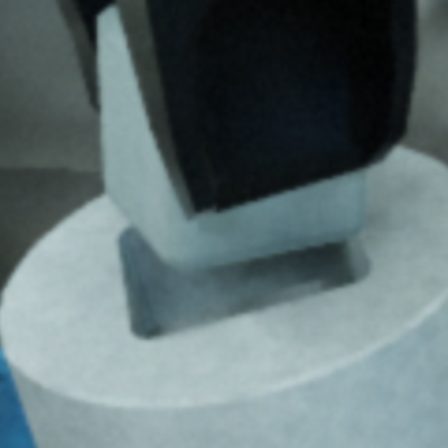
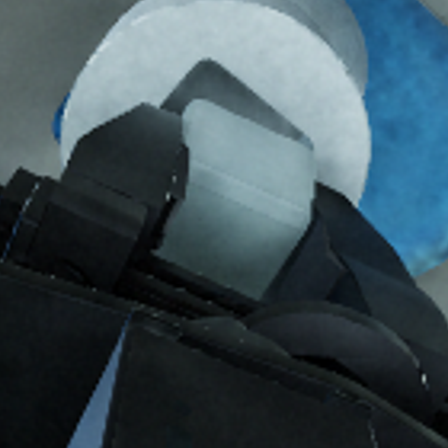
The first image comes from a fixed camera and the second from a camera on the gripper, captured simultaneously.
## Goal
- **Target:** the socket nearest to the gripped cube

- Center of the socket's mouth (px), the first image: (239, 252)
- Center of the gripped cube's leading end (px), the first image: (233, 218)
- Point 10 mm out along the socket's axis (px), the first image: (219, 177)
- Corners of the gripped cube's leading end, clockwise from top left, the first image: (101, 197), (285, 164), (372, 240), (172, 281)
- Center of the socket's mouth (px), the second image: (215, 155)
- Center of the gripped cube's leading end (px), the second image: (228, 174)
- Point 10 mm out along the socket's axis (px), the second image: (214, 174)
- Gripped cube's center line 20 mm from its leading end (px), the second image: (216, 236)
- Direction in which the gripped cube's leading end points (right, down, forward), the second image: [0.05, -0.55, 0.83]
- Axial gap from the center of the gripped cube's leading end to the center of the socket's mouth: 2.6 mm
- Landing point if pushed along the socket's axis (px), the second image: (228, 169)
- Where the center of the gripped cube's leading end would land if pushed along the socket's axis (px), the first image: (238, 237)

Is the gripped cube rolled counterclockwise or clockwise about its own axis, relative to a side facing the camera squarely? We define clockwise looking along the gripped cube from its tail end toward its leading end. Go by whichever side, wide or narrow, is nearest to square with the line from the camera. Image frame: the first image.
Counterclockwise

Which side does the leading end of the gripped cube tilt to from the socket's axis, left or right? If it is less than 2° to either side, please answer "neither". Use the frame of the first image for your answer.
Left

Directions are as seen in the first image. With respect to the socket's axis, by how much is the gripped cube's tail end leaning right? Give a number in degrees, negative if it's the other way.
+12.2

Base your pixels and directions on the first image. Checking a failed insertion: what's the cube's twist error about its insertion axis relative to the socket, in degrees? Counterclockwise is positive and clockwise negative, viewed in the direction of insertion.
14.9°

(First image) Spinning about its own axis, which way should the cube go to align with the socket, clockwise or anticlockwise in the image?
It should go clockwise.

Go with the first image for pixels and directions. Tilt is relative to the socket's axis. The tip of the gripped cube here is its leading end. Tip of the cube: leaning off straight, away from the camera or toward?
Toward

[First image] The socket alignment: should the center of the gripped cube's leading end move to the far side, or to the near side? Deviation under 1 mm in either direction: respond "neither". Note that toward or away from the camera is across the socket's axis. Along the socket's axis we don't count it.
Near side

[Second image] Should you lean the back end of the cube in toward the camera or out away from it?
toward

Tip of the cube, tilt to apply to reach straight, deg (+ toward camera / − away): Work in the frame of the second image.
-10.7°
